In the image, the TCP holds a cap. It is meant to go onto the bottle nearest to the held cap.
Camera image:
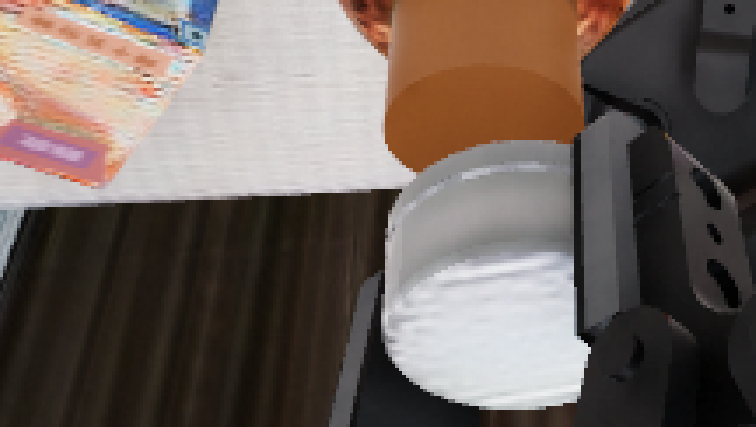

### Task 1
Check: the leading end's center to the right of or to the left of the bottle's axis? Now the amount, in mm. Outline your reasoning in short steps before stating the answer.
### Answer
Leading end at [521, 231], bottle at [485, 131]
Gap along the axis ≈ 20.0 mm
Pushed straight on, it lands at [517, 129]
Its miss has a component of 32.2 px to the right
Scale that way ≈ 5.92 px/mm
Offset = 32.2 / 5.92 = 5.4 mm
So: 5.4 mm right
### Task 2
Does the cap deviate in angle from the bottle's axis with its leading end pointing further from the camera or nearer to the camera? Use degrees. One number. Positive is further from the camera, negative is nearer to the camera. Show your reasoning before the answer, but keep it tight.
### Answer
If it were straight, the cap would be seen about 58° from end-on
It's seen about 51° from end-on
Its back end leans 58 - 51 = 7° nearer to the camera, so its leading end points further from the camera
So: 7
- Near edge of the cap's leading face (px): [520, 138]
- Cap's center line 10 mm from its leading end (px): [523, 284]
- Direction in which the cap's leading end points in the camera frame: [-0.07, -0.65, 0.75]
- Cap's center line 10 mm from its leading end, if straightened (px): [523, 289]
